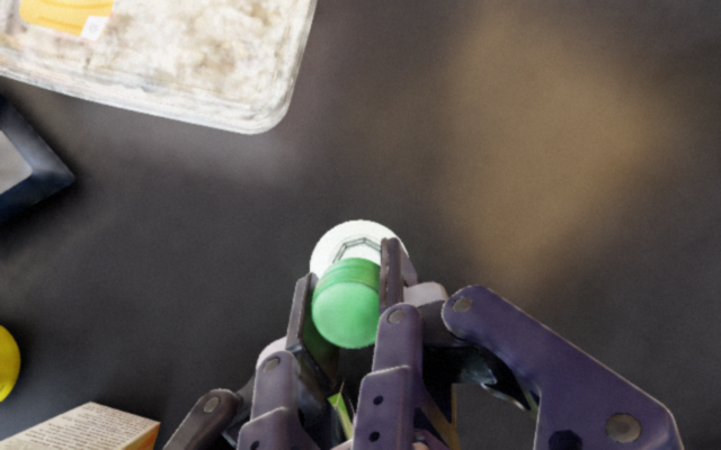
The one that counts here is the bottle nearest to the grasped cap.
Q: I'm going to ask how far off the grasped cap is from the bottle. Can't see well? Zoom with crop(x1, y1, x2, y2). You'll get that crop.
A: crop(240, 190, 440, 390)
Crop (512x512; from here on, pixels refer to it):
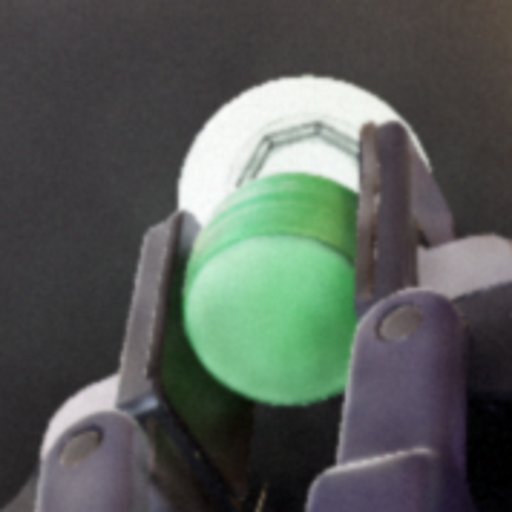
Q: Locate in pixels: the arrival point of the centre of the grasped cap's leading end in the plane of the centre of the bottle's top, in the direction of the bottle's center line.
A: (296, 255)
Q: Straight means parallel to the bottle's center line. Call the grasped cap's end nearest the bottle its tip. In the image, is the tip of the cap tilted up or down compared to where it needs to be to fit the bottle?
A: up
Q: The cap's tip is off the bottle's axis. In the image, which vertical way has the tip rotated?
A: Up
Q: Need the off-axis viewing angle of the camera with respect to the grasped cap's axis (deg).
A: 26 degrees
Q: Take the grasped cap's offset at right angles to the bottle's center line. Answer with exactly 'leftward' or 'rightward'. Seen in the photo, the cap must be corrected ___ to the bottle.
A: rightward
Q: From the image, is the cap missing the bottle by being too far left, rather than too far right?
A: Yes
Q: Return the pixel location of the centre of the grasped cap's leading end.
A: (296, 256)
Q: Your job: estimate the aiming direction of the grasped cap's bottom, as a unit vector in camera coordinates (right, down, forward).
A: [0.08, -0.32, 0.94]
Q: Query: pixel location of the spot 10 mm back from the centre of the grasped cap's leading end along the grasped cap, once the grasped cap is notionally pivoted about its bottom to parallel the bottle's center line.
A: (296, 258)
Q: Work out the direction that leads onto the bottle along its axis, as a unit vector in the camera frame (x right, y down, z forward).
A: [-0.01, 0.10, 0.99]
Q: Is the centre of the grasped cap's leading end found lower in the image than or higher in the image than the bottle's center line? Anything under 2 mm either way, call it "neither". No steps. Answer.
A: lower
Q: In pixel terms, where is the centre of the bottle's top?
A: (310, 193)
